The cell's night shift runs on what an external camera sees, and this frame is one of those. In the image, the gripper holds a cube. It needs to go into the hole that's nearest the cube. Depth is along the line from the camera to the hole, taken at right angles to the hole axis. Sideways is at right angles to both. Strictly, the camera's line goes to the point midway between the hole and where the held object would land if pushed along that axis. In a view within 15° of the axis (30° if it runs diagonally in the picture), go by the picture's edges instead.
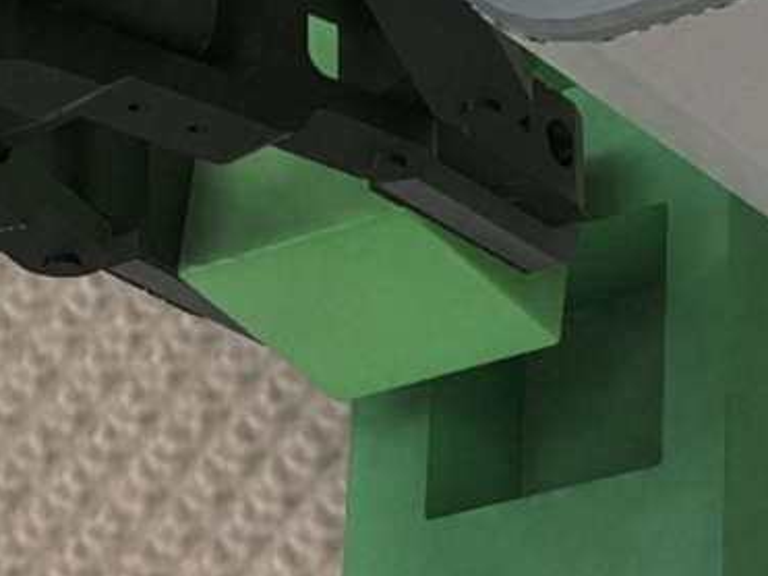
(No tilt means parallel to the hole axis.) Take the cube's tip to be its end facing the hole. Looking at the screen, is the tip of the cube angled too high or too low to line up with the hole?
Too low
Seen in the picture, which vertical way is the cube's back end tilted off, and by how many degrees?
Up, 6°
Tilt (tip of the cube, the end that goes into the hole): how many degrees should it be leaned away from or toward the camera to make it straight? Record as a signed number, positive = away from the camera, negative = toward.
4°
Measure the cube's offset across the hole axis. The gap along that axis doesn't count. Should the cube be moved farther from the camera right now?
No
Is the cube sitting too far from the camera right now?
Yes
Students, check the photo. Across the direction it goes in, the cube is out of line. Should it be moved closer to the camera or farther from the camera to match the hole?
Closer
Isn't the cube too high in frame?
Yes
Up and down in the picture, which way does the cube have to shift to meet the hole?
Down
